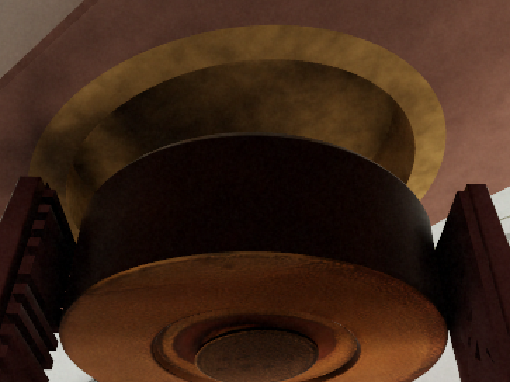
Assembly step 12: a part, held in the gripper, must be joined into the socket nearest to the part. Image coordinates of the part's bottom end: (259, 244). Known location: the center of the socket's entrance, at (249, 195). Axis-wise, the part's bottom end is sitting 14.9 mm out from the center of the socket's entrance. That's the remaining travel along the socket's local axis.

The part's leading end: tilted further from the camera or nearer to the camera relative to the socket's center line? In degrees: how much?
3° further

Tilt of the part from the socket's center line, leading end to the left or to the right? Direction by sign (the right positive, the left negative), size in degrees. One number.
11

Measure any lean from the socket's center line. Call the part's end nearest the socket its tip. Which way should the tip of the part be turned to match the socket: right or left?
Left

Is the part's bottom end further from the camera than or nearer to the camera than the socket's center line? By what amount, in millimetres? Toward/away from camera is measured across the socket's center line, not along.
0 mm
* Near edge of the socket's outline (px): (221, 64)
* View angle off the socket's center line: 54°
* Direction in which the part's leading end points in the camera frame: [-0.02, -0.85, 0.53]
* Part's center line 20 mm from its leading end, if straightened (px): (275, 320)
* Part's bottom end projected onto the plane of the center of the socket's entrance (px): (249, 194)
